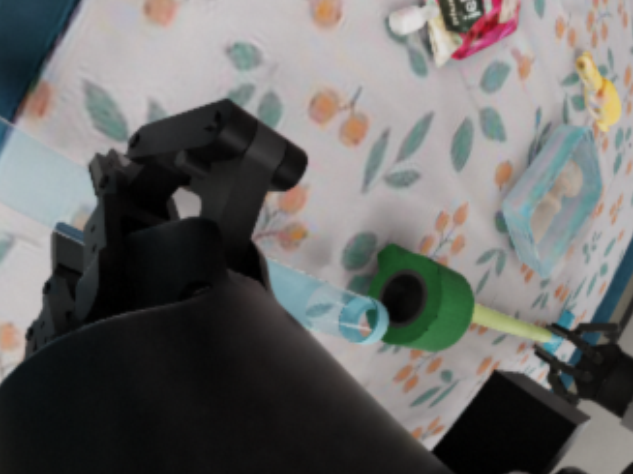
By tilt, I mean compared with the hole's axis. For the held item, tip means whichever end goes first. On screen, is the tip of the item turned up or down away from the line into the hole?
down
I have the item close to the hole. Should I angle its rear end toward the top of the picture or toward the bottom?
Bottom
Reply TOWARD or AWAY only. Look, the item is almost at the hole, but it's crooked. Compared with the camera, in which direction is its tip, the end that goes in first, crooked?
AWAY
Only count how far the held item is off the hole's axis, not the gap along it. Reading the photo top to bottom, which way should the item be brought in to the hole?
Toward the top
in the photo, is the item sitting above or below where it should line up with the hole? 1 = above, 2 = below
2
